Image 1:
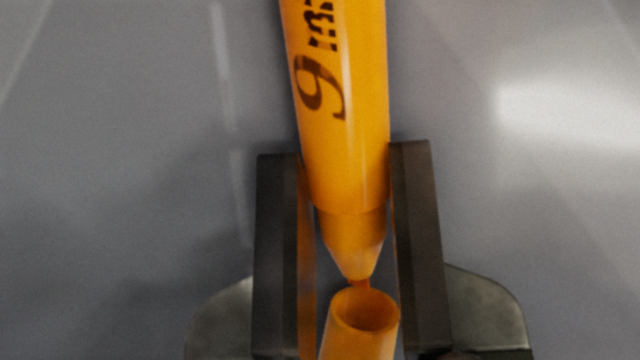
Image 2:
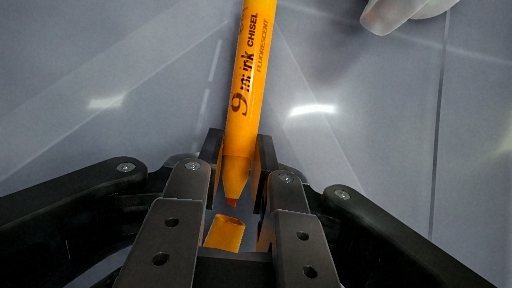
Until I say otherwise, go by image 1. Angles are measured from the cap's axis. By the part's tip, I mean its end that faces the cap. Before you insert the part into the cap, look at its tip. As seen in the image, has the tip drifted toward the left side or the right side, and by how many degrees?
The right side, 11 degrees
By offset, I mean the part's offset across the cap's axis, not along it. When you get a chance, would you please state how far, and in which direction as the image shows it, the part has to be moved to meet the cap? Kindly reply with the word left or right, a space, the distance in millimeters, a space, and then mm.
right 1.6 mm
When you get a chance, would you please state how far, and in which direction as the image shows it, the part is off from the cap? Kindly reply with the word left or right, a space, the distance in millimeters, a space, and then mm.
left 1.6 mm
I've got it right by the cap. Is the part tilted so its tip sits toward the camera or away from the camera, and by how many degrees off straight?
Tip away from the camera, 3°
